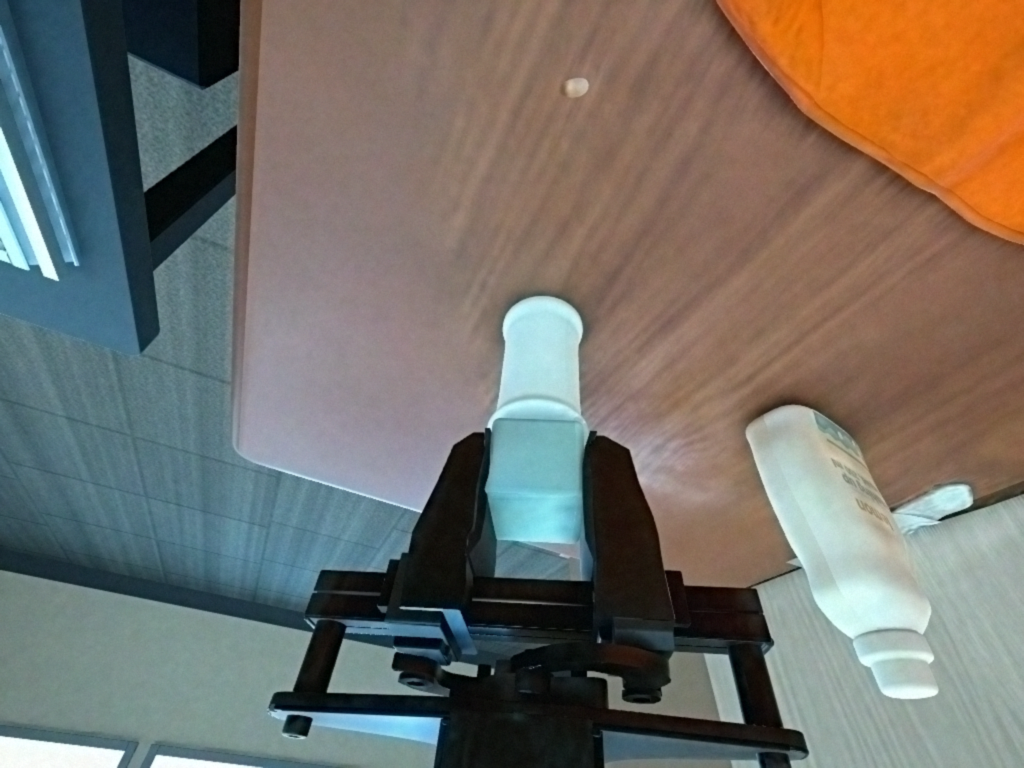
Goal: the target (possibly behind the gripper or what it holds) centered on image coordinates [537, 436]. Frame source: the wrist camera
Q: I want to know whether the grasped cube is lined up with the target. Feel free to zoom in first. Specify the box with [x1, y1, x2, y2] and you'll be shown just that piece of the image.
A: [410, 350, 630, 570]
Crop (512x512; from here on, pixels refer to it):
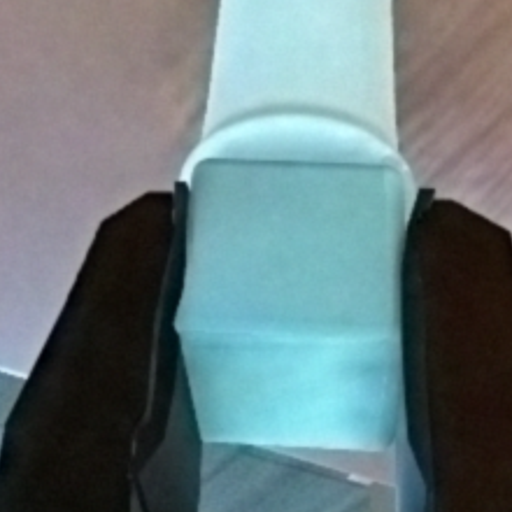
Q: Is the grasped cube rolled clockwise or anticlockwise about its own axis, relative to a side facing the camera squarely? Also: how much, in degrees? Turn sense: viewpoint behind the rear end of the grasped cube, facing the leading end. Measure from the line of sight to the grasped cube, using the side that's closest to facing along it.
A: anticlockwise, 1.0 degrees
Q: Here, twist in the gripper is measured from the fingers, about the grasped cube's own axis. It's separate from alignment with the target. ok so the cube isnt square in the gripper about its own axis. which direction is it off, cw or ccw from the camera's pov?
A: cw
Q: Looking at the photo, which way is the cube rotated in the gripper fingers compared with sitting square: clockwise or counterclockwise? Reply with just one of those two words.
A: clockwise
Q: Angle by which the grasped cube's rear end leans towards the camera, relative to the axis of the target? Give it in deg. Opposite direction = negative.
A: 0.9
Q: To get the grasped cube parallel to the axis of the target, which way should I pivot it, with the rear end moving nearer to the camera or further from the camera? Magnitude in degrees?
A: further, 0.9 degrees
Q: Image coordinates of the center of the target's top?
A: [296, 201]
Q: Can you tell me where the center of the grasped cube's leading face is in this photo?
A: [296, 218]
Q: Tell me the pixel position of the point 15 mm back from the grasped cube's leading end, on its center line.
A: [292, 322]
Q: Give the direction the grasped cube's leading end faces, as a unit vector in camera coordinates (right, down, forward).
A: [0.07, -0.72, 0.69]
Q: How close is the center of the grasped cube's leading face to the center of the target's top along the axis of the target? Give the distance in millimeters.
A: 1.2 mm
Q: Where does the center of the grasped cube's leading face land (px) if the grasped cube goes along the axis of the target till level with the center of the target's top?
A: [297, 210]
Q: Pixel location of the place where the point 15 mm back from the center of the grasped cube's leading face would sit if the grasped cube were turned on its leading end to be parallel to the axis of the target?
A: [291, 323]
